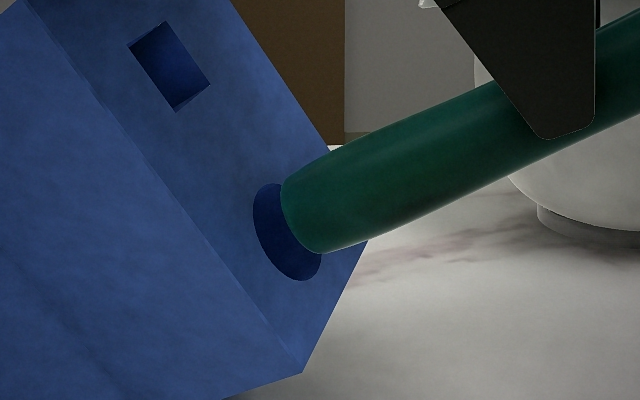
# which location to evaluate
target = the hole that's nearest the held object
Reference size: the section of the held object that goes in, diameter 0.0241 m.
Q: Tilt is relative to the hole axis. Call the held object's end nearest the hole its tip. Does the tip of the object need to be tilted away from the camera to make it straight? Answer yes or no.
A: yes
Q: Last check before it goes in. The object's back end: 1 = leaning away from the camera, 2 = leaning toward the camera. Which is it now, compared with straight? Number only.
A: 1
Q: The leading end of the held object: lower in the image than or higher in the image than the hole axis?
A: Higher
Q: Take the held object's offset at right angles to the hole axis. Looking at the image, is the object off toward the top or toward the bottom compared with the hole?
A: It's off toward the top of the image.
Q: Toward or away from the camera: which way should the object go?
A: Away from the camera
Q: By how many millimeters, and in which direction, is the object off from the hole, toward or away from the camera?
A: 2 mm toward the camera
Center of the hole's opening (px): (288, 231)
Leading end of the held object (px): (304, 215)
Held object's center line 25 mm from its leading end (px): (386, 176)
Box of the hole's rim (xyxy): [252, 183, 321, 280]
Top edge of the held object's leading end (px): (286, 177)
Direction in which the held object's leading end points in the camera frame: [-0.79, 0.39, 0.47]
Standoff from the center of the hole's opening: 8 mm
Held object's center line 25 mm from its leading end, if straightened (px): (384, 178)
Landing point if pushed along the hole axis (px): (281, 226)
